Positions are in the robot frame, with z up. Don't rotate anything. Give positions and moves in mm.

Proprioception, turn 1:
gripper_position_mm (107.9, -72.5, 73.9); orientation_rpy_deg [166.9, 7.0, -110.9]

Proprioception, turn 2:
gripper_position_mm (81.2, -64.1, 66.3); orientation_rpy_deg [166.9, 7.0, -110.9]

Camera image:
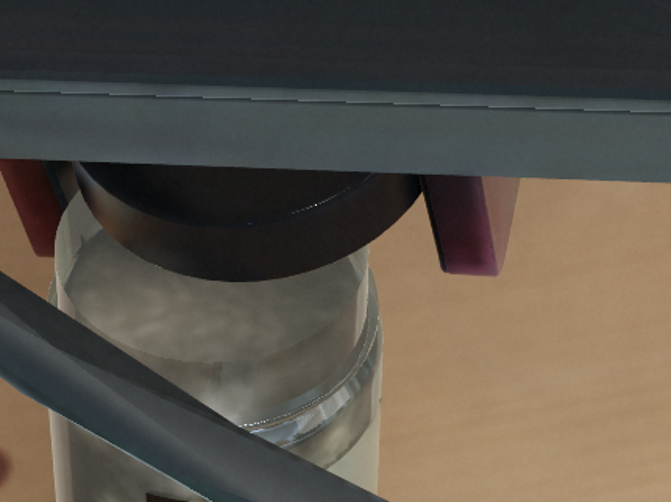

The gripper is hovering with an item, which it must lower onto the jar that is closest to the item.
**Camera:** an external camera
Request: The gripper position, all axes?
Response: (81.2, -64.1, 66.3)

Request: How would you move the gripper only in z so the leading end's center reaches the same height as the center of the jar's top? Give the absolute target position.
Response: (81.2, -64.1, 60.5)

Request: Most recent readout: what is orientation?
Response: [166.9, 7.0, -110.9]

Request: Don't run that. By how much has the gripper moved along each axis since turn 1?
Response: (-26.7, 8.4, -7.6)

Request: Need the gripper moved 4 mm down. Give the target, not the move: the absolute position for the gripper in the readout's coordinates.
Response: (81.2, -64.1, 62.3)
